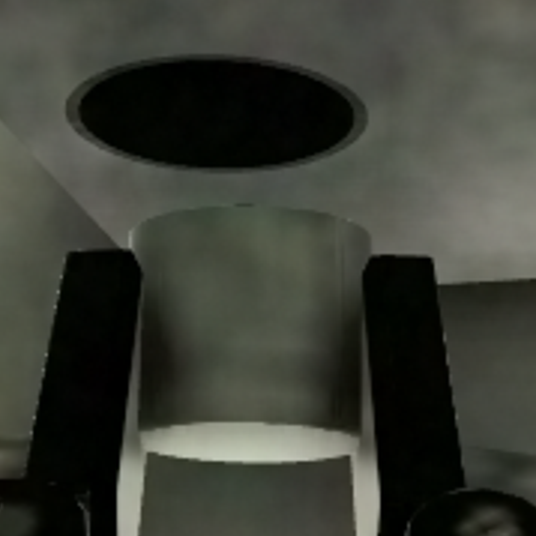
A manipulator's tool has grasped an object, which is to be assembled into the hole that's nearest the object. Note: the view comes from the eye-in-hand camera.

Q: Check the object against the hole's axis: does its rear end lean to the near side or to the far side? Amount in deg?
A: far side, 4 degrees

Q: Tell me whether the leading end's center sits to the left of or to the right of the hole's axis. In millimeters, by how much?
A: right, 3.4 mm

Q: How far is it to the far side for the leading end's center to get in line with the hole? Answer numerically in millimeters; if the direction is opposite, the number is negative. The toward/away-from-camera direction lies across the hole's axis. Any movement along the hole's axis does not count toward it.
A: -16.3

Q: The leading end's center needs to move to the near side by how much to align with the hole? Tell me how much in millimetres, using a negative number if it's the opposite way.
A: 16.3
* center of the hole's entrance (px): [216, 117]
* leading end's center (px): [250, 237]
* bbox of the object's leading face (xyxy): [129, 204, 372, 268]
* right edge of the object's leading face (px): [372, 240]
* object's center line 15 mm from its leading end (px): [248, 398]
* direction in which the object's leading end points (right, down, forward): [0.02, -0.92, 0.38]
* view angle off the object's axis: 75 degrees
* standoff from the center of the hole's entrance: 5.2 mm
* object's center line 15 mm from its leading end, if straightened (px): [247, 395]
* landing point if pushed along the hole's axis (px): [251, 185]
